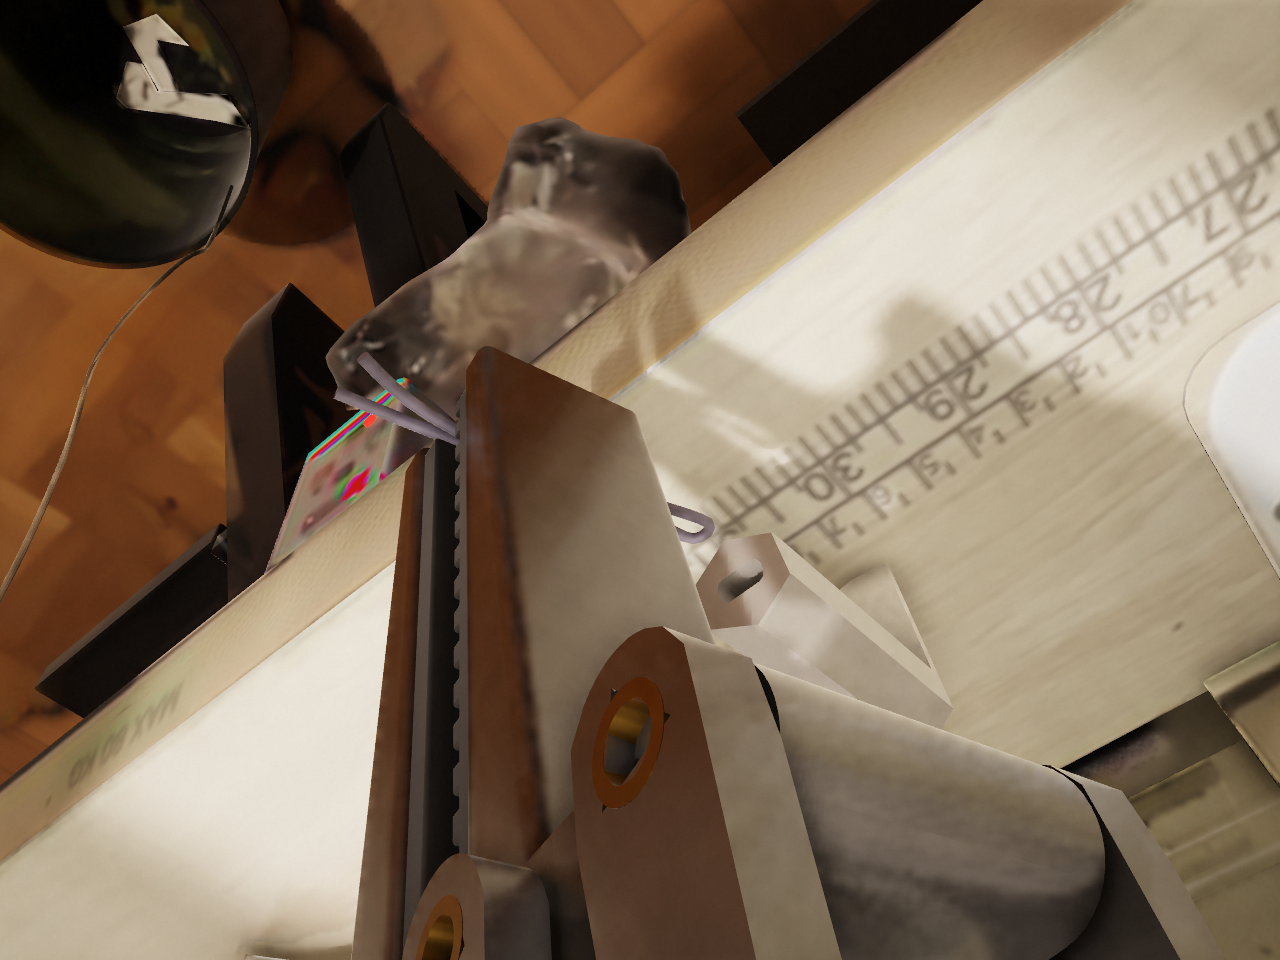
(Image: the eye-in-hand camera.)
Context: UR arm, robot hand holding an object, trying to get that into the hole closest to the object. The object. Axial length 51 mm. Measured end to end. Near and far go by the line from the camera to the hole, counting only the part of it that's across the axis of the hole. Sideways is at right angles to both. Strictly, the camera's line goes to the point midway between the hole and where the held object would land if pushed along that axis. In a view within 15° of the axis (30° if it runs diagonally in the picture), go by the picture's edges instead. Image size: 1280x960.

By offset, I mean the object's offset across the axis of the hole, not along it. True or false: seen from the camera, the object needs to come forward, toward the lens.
True

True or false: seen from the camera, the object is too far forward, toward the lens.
False

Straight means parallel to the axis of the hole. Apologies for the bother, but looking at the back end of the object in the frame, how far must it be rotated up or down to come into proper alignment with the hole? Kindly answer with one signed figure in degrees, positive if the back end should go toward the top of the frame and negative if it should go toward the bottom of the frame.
+15°

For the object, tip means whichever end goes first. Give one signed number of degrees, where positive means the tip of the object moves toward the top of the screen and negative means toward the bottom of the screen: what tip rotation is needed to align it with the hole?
-15

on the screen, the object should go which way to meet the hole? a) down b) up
a

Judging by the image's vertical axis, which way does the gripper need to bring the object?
Down

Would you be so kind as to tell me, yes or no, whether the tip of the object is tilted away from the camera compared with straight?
No

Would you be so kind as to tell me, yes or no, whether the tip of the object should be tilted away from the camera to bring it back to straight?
Yes
